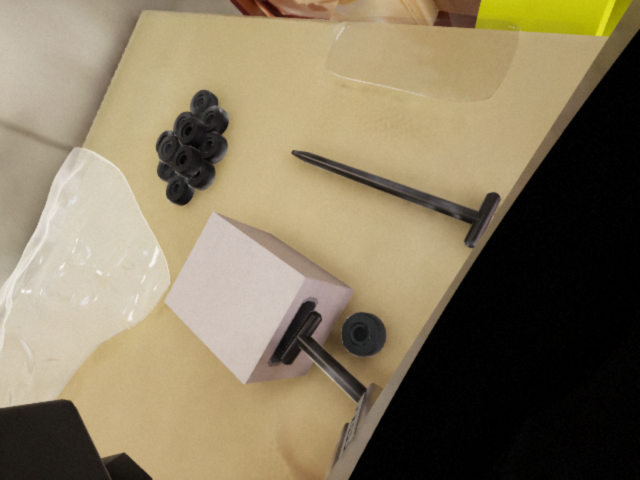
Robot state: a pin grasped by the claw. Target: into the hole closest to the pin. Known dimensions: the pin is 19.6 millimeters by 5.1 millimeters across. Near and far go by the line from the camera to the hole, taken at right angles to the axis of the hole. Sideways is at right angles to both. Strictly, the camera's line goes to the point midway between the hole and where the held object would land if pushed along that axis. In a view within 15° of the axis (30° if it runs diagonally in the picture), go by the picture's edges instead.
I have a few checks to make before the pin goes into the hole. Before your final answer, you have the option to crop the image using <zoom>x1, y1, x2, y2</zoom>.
<zoom>250, 260, 410, 420</zoom>
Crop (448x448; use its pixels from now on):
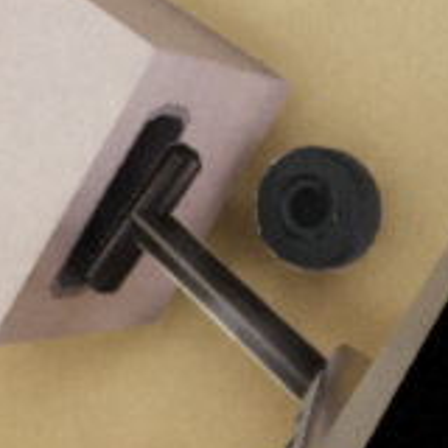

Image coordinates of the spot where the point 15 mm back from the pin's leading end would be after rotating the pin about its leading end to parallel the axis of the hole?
(225, 284)

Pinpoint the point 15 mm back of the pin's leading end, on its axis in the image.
(215, 287)

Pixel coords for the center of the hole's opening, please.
(121, 201)

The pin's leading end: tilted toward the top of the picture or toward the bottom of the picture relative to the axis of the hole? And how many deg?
3° up

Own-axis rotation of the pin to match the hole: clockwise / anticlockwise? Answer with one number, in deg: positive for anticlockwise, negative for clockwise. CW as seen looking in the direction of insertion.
6

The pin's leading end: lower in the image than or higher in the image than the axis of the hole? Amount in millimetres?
0 mm

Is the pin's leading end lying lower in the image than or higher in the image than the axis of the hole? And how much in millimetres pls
0 mm

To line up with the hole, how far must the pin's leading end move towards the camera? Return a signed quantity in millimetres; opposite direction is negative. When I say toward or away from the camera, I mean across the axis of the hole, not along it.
0

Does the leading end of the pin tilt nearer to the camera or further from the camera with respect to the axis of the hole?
Further

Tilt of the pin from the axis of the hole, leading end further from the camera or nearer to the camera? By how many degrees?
6° further

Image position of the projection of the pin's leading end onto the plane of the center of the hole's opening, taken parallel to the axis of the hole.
(124, 200)

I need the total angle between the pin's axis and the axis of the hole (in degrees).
7
